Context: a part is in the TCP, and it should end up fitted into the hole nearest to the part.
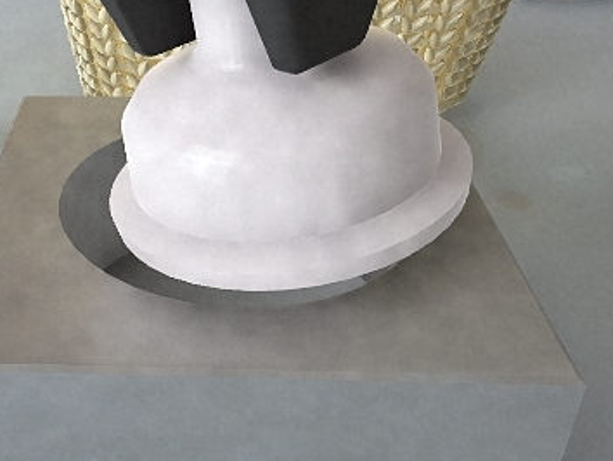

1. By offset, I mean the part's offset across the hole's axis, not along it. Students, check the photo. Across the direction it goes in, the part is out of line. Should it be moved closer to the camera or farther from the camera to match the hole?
Farther

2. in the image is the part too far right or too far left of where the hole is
too far right

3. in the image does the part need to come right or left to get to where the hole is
left

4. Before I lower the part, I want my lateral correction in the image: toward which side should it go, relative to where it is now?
The left.

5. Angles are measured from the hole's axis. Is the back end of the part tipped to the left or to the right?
left

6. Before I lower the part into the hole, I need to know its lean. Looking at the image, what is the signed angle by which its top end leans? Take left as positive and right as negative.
11°

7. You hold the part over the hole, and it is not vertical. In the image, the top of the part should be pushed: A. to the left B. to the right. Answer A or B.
B
